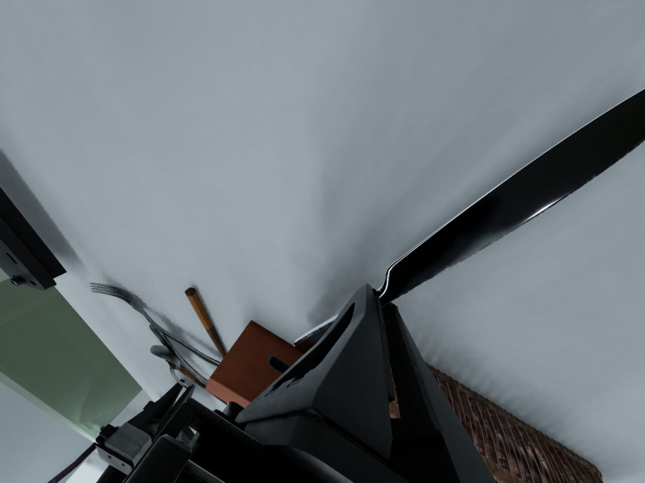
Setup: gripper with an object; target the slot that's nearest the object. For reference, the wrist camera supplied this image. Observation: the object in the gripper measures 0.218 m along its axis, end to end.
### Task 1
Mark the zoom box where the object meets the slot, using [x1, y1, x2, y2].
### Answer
[230, 300, 330, 400]
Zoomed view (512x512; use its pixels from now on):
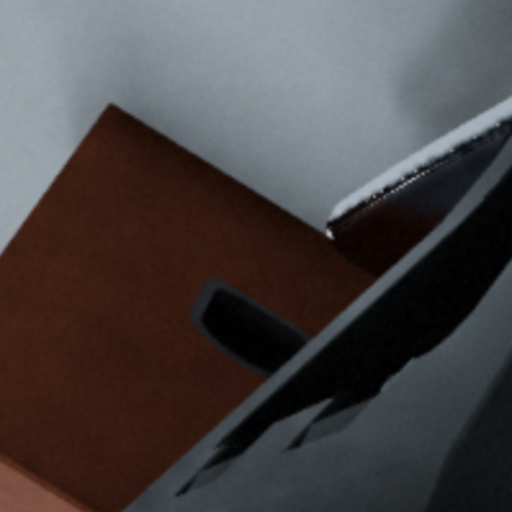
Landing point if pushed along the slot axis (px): (280, 334)
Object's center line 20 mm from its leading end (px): (411, 217)

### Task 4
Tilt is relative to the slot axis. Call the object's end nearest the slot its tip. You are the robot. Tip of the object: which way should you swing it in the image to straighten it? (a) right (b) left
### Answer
a

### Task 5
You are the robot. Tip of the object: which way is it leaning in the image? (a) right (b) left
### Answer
b

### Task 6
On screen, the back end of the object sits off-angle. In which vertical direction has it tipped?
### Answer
Down
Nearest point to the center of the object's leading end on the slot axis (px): (324, 254)

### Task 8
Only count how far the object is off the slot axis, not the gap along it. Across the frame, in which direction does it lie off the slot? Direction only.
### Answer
right

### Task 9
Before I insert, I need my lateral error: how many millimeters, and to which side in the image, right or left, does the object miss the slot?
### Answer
5.1 mm, right
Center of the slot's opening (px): (253, 334)
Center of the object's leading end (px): (354, 255)

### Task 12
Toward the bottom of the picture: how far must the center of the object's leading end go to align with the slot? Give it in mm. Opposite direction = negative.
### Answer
0.8
